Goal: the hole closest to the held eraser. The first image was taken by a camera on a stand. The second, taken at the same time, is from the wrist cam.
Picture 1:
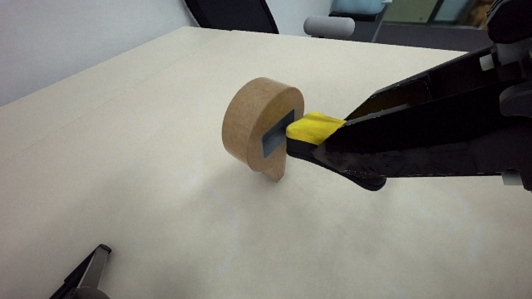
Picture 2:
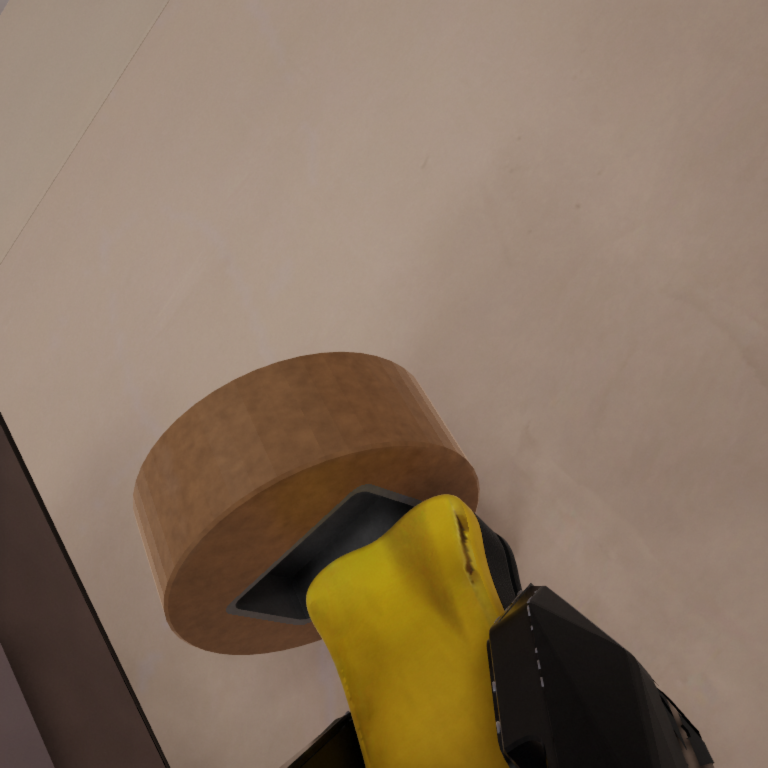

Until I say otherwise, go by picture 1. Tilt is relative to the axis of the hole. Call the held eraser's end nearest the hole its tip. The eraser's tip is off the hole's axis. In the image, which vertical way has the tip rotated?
Down
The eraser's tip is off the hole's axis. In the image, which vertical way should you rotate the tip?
Up
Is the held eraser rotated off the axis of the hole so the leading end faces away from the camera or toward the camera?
away
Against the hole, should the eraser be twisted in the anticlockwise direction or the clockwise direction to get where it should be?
anticlockwise
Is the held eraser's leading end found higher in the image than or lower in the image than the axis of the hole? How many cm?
higher, 0.73 cm
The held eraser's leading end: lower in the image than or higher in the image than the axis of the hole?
higher
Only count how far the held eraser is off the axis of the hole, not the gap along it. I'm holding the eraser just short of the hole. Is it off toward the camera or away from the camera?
It's off away from the camera.
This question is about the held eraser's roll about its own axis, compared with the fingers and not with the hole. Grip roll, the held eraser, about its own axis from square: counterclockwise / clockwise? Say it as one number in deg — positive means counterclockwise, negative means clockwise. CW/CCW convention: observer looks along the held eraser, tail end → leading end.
-3
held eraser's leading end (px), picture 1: [296, 131]
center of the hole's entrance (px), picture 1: [279, 133]
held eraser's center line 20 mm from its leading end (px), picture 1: [319, 138]
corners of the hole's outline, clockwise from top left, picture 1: [261, 137], [294, 107], [293, 130], [264, 159]
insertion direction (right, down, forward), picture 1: [-0.76, -0.46, 0.47]
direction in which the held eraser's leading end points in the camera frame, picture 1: [-0.72, -0.33, 0.61]
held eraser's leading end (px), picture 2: [400, 553]
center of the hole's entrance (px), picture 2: [332, 559]
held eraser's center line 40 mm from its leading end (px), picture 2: [472, 736]
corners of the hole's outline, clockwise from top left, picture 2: [228, 608], [360, 487], [431, 512], [307, 620]
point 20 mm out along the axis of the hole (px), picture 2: [371, 643]
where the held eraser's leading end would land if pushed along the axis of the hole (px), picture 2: [385, 524]
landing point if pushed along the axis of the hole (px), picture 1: [289, 127]
